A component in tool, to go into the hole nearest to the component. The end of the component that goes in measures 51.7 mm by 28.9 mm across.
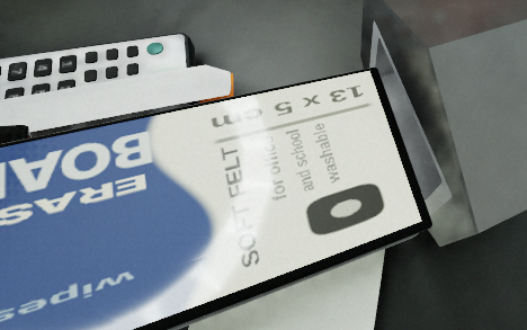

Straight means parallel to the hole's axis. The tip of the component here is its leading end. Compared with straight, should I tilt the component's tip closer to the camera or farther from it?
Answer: Closer to the camera.
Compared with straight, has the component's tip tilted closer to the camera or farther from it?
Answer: Farther from the camera.
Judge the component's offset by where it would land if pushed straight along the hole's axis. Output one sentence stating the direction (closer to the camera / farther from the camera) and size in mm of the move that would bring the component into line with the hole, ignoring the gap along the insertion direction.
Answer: Move it 12.5 mm farther from the camera.
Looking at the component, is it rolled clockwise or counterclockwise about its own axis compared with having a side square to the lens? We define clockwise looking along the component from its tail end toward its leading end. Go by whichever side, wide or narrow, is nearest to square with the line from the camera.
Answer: Counterclockwise
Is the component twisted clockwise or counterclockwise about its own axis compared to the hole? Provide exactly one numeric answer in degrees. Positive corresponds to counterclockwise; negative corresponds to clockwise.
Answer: -1
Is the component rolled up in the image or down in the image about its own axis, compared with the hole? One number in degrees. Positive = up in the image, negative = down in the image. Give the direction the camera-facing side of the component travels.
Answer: -1
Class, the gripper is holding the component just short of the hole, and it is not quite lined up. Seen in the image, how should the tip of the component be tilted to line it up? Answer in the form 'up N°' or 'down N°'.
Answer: up 4°
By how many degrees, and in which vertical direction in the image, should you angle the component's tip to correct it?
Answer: 4° up
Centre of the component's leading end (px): [396, 153]
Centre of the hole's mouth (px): [402, 120]
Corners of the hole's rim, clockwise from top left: [378, 36], [443, 182], [425, 200], [373, 77]
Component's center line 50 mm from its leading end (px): [228, 203]
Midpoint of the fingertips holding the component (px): [44, 259]
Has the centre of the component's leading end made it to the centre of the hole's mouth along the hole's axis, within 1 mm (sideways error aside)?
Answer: No
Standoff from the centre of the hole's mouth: 8.6 mm
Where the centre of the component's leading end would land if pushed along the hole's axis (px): [420, 144]
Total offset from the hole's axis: 15.8 mm
